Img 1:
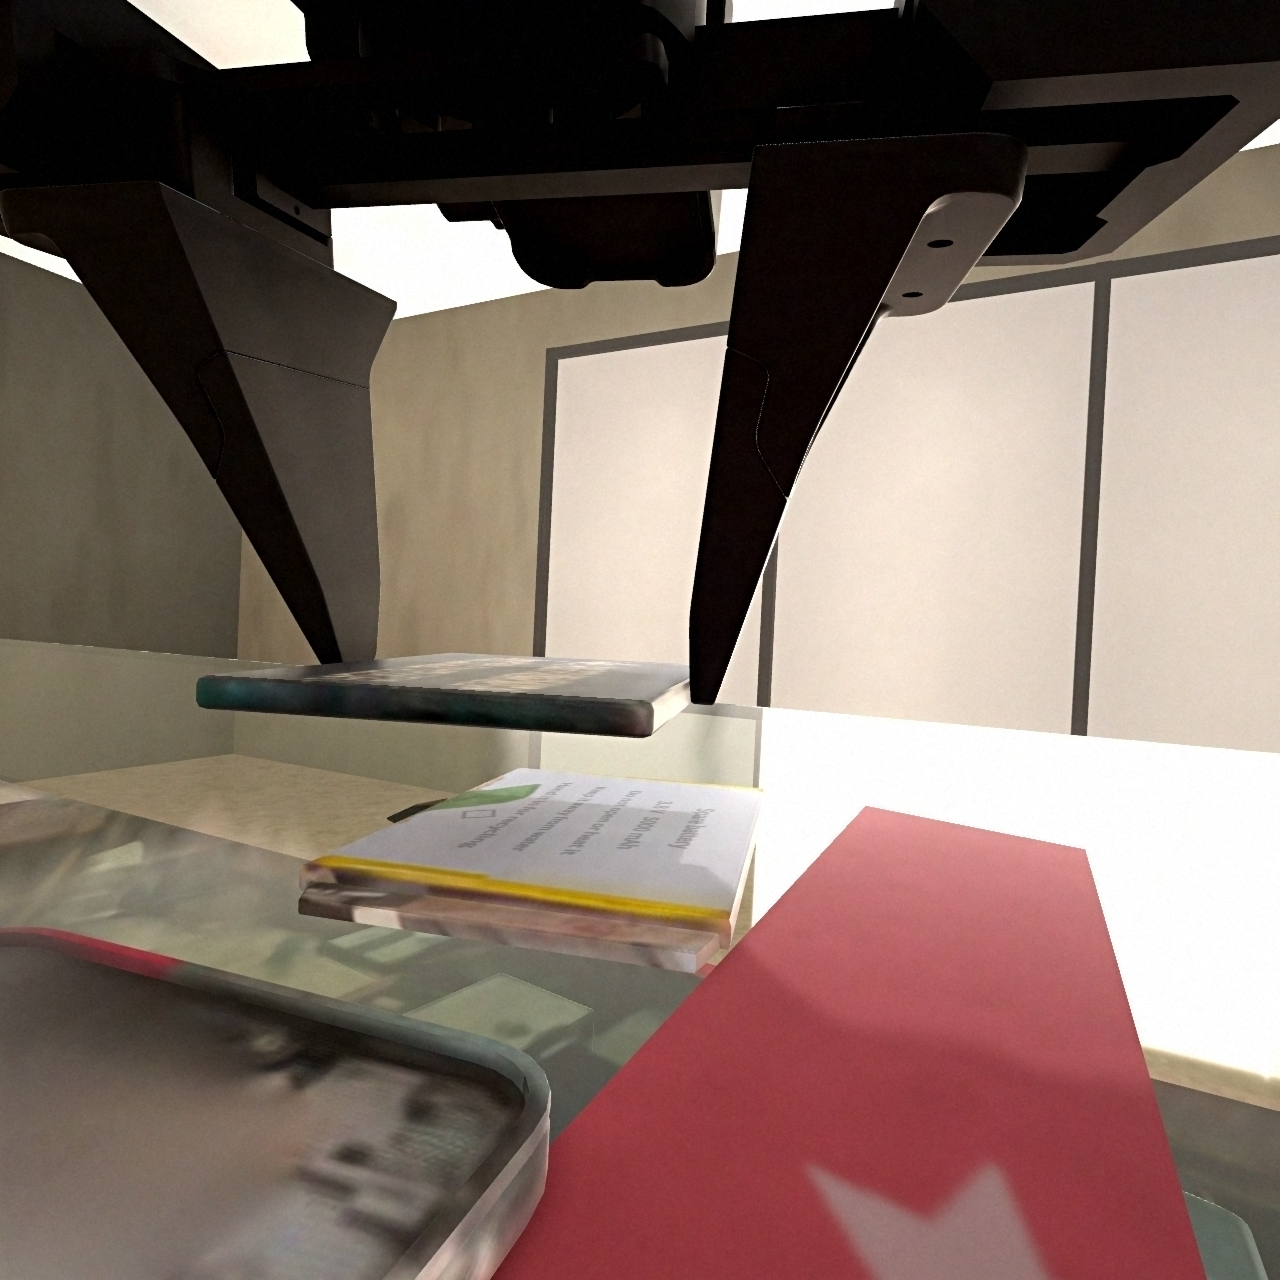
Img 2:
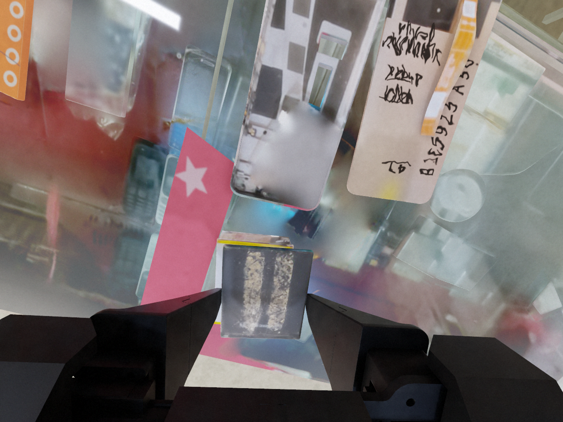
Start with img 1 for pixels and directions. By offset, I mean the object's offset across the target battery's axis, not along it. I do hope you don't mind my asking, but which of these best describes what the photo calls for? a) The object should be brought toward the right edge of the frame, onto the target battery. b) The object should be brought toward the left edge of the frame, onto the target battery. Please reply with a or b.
a
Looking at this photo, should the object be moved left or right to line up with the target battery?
It should be moved right.
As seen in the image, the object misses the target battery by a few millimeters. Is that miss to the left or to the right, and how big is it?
To the left, 13.9 mm
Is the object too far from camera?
No
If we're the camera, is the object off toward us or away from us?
toward us
